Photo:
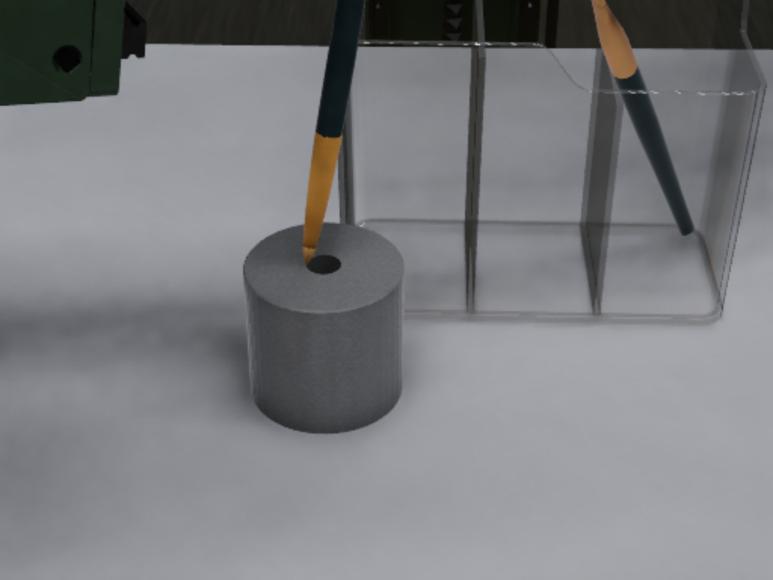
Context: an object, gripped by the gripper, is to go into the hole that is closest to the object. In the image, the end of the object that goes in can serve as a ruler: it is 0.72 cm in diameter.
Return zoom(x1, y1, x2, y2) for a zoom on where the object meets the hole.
zoom(230, 170, 390, 330)
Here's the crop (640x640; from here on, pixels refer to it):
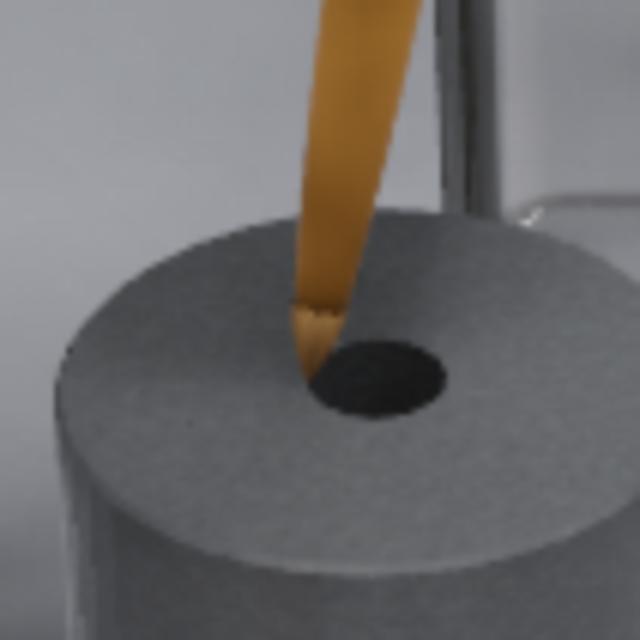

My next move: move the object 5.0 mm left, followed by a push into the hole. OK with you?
Not yet. That move goes the wrong way. Swing the object's upper end 10° left and 5° closer to the camera, pivoting on its lower end. Move the object 5.0 mm right. Then slide it straight in.
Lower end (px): (307, 381)
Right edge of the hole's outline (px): (446, 376)
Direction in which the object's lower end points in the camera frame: [-0.18, 0.86, 0.48]

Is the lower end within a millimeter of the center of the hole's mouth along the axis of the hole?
Yes
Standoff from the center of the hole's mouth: 0.3 mm
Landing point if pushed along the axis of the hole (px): (307, 384)
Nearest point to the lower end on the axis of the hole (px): (376, 375)
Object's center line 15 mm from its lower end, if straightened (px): (301, 203)
